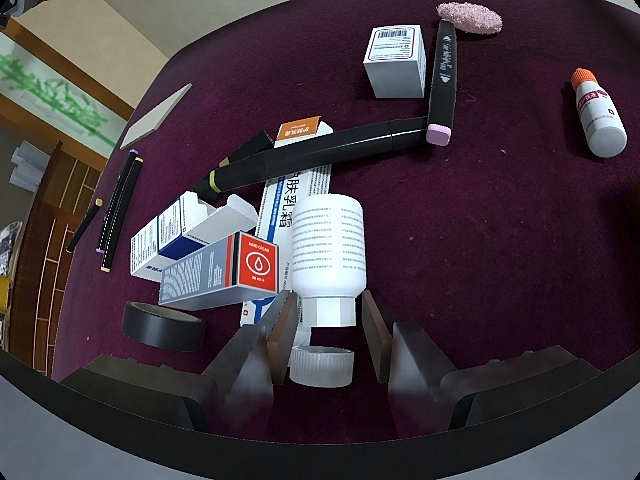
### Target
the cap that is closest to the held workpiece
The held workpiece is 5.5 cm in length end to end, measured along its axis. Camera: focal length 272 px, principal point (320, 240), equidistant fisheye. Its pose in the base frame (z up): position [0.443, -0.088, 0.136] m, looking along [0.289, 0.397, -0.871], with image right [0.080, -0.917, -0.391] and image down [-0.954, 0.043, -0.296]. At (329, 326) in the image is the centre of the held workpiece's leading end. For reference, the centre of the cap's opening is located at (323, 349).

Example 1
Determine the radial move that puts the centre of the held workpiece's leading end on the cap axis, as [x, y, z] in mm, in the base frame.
[0.0, 5.3, -8.4]

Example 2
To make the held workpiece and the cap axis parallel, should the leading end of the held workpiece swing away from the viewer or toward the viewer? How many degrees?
1° toward

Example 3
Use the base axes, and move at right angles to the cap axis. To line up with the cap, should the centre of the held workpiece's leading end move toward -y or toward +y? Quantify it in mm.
5.3 mm +y

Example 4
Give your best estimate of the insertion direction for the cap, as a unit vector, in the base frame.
[-1.00, 0.00, 0.00]

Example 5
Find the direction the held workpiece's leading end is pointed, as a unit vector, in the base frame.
[-1.00, -0.08, -0.04]

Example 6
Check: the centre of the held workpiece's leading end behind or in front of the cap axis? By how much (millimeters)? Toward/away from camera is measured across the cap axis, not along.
Unclear from this view: somewhere between 14.0 mm in front and 5.0 mm behind. I'd look again from closer, or from another side.

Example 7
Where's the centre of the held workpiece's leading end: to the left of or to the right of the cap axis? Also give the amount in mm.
1.9 mm right

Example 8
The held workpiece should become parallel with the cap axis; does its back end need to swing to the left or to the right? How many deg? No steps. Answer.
5° right

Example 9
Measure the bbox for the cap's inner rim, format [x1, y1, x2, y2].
[296, 346, 349, 353]

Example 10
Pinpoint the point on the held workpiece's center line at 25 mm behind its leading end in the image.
(328, 269)

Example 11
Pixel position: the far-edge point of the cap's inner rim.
(323, 346)

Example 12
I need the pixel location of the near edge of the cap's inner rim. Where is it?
(322, 352)

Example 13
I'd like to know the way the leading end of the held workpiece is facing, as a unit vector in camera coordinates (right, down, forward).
[0.01, 0.96, -0.28]

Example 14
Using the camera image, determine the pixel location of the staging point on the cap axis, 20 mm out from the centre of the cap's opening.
(326, 307)

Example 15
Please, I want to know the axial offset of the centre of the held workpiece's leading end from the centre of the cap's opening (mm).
11.6

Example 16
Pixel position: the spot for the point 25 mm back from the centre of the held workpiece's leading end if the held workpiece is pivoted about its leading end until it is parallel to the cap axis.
(333, 270)

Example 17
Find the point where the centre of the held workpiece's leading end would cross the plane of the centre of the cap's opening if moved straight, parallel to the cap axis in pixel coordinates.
(327, 352)
